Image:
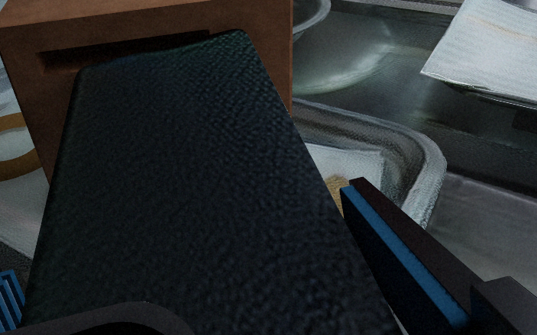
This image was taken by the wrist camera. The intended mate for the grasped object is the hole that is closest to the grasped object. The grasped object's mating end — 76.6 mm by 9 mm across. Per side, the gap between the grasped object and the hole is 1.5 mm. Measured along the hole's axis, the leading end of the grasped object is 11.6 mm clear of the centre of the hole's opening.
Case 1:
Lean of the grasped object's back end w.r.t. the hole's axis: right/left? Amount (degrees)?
left, 1 degree
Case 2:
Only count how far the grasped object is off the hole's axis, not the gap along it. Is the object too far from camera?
No
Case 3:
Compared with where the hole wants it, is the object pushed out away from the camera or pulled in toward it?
Pulled in
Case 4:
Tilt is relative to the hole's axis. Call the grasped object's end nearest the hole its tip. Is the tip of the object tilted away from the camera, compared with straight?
No
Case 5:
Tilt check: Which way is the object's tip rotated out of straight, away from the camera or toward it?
The tip is rotated 2° toward the camera.
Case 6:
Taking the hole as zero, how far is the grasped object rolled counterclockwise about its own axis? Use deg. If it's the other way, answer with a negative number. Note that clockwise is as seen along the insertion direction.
7
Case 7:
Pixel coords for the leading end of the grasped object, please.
[163, 54]
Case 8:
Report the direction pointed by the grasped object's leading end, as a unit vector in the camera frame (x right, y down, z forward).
[-0.16, -0.58, 0.80]
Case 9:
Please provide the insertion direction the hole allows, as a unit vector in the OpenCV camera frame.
[-0.18, -0.55, 0.82]
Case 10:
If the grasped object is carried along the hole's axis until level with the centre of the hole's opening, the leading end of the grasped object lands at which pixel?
[162, 44]
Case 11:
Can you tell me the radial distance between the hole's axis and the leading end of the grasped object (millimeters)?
17 mm
